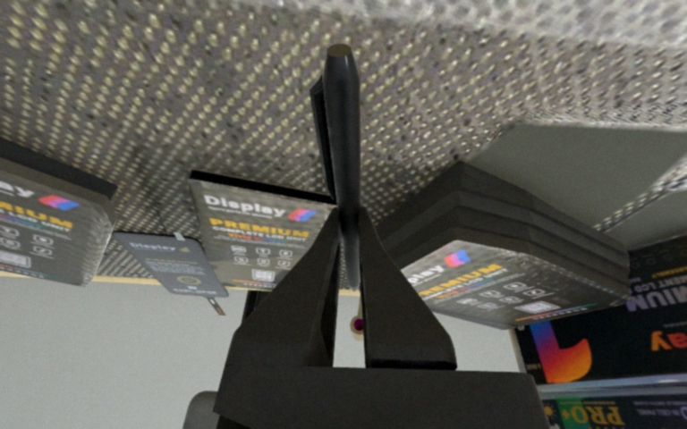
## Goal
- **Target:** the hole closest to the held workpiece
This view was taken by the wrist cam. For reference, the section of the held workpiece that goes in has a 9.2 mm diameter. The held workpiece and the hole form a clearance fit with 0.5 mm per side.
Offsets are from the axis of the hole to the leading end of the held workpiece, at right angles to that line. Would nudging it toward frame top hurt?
Yes
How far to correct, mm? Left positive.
-2.1 mm
